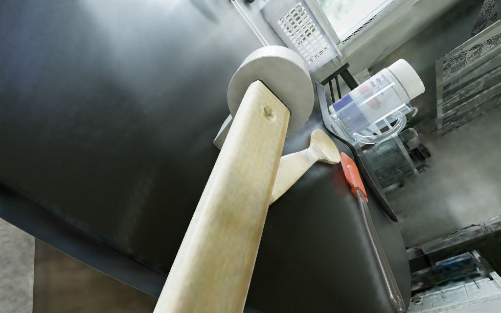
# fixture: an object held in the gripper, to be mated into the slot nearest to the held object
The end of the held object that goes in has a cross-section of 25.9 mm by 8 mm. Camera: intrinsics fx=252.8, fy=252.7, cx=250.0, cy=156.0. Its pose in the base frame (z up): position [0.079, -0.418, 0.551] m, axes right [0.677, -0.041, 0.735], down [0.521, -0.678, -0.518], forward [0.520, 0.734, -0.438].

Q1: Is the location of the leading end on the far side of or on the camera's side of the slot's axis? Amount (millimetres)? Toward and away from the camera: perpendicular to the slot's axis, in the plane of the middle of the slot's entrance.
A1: camera's side, 4.0 mm
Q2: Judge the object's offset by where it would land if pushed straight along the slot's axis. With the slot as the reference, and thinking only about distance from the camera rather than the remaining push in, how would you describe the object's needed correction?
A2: Further from the camera
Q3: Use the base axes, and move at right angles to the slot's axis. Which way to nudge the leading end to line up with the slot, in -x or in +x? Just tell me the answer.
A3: +x
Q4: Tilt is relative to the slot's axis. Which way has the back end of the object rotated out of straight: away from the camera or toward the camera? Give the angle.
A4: Away from the camera, 16.7°
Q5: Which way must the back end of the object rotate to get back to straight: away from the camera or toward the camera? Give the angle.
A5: Toward the camera, 16.7°
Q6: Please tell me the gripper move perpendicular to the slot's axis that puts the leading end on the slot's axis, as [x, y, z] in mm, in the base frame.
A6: [2.4, -0.6, -3.2]
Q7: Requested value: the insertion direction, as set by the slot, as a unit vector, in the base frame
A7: [0.25, 0.97, 0.00]
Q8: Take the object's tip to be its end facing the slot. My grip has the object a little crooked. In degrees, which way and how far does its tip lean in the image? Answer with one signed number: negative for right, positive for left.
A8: -5.1°
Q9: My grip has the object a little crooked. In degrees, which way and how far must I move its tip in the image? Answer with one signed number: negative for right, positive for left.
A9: 5.1°
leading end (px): (270, 97)
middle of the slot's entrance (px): (269, 101)
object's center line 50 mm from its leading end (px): (244, 170)
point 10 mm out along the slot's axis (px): (268, 108)
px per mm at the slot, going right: 1.8
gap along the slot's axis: 4.9 mm
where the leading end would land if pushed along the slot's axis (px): (271, 94)
